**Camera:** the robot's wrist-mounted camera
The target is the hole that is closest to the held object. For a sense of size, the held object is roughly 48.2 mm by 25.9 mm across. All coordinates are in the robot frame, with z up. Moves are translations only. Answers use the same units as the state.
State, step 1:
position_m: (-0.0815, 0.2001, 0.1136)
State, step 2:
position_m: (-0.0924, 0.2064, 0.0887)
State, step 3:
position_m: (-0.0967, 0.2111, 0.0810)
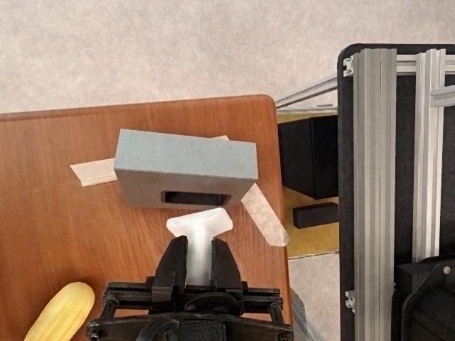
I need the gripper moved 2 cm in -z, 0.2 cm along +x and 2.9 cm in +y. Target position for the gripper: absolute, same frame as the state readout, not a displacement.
(-0.0947, 0.2401, 0.0610)

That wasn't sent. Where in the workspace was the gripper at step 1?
(-0.0815, 0.2001, 0.1136)
